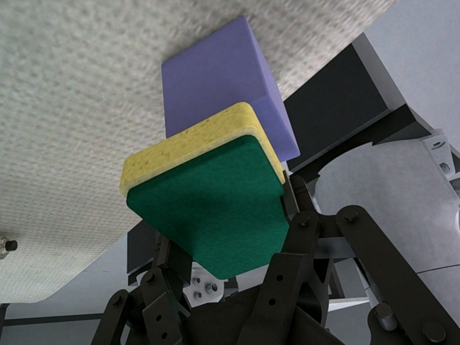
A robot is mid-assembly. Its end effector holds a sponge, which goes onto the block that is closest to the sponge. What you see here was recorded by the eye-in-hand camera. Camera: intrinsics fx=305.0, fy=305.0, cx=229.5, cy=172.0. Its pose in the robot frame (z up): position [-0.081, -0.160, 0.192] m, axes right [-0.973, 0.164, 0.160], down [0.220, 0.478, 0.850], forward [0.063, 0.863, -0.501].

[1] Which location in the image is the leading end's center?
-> (226, 188)
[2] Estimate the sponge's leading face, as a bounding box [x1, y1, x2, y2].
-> [120, 96, 306, 246]
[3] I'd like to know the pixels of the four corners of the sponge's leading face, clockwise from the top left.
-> (120, 158), (246, 96), (306, 211), (213, 246)
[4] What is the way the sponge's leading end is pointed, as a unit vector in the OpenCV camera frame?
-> [-0.11, -0.70, 0.71]
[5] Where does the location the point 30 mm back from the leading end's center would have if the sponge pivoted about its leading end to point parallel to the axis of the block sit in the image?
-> (234, 235)
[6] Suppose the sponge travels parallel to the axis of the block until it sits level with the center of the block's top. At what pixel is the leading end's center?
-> (219, 149)
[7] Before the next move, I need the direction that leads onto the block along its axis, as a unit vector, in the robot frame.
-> [0.00, 0.00, -1.00]
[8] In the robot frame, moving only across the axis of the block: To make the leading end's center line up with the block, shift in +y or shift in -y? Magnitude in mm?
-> +y, 6.3 mm
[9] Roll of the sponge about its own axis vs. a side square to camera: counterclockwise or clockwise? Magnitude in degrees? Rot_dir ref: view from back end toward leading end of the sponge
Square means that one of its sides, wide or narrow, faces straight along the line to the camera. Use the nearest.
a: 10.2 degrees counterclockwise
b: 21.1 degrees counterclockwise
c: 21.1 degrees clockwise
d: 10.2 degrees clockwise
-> b
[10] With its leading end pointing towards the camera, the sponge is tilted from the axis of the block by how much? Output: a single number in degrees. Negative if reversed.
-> -15.1
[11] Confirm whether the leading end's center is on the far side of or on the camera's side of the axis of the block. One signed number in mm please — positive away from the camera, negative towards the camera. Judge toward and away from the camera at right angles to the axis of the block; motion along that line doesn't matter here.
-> -5.5
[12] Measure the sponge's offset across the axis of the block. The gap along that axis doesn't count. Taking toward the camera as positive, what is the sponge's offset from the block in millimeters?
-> 5.5 mm
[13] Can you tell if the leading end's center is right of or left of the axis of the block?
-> left
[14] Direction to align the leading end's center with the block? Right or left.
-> right
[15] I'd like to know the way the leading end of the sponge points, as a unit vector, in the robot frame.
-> [0.00, 0.26, -0.97]
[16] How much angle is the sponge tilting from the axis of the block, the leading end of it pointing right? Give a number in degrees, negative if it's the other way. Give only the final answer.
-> 0.8
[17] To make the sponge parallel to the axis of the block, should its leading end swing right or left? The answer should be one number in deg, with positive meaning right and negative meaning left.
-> -0.8
